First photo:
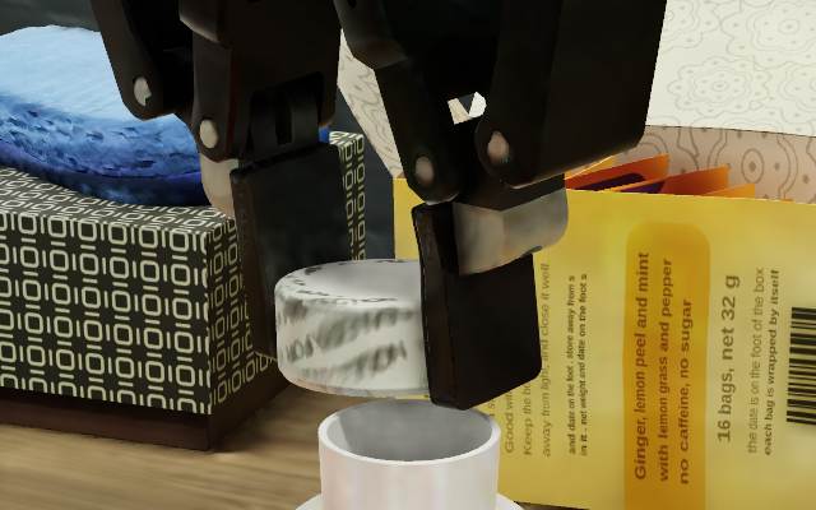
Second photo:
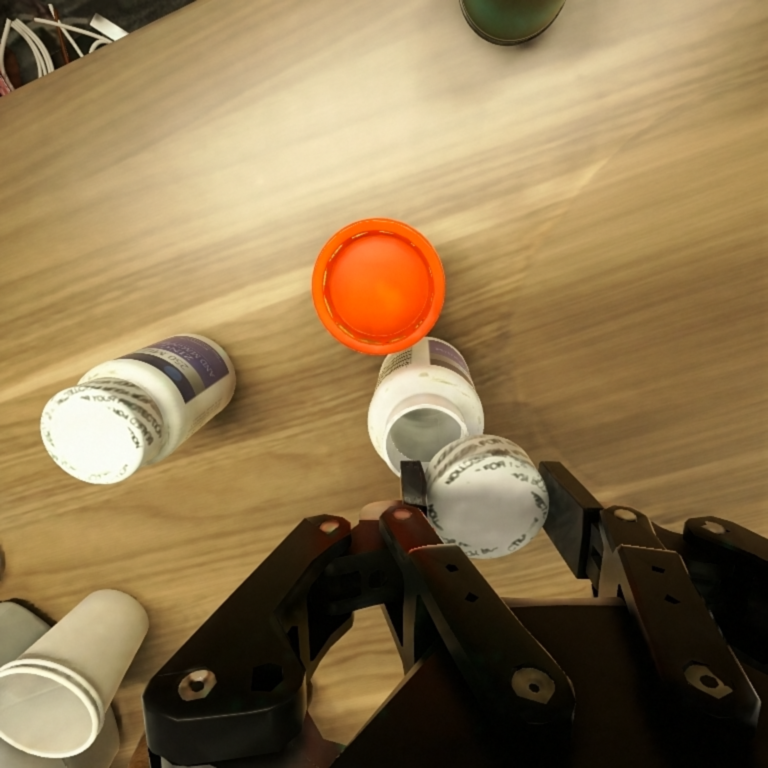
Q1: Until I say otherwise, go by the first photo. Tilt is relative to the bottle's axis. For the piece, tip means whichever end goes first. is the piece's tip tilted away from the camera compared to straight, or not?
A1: no

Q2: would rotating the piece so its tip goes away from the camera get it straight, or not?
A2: yes

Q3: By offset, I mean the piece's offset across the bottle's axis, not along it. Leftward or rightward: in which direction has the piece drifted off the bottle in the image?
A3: Leftward

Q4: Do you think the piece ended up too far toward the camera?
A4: No

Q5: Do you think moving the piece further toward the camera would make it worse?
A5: No

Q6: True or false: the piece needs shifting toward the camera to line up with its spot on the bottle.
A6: True
